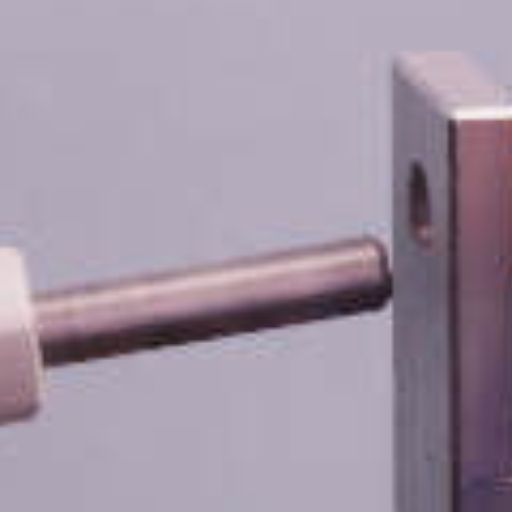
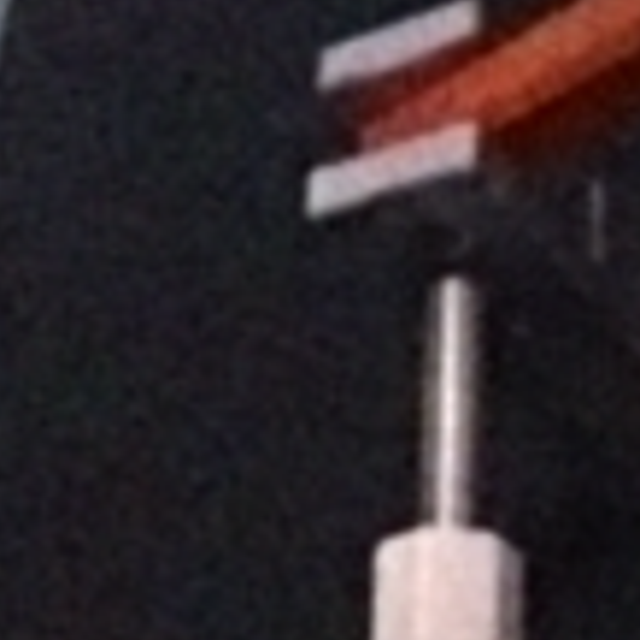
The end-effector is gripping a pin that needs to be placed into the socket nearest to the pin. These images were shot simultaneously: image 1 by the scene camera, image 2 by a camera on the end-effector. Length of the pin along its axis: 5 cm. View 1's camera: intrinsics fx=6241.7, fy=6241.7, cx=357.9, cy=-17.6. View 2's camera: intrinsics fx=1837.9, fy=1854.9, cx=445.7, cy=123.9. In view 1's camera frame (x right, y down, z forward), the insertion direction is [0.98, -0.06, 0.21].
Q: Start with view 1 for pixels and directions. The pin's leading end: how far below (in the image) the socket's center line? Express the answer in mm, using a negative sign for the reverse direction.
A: 4.6
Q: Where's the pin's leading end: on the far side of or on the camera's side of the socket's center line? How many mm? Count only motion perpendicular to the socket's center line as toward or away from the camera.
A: 1.3 mm to the far side
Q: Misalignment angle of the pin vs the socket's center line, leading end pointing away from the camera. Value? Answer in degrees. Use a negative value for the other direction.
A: -5
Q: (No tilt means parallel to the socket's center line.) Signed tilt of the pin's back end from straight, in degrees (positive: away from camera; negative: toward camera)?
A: +5°
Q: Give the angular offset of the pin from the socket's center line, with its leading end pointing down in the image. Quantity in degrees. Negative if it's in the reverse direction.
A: -6
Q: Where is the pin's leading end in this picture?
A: (387,270)
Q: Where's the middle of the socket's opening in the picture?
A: (422,208)
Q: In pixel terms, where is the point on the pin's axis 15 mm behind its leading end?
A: (197,302)
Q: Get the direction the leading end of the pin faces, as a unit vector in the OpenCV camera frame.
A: [0.98, -0.16, 0.12]
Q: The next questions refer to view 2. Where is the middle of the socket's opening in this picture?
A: (436,240)
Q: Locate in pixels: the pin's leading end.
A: (457,284)
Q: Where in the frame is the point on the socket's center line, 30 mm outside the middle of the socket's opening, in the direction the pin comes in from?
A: (424,505)
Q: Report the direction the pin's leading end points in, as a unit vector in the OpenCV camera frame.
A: [0.03, -0.87, 0.49]
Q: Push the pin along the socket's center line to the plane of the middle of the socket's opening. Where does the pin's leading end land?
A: (457,262)
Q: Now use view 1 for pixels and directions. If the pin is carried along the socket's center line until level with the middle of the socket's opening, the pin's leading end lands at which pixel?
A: (422,267)
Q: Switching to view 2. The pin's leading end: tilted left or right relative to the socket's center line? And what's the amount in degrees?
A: 0°
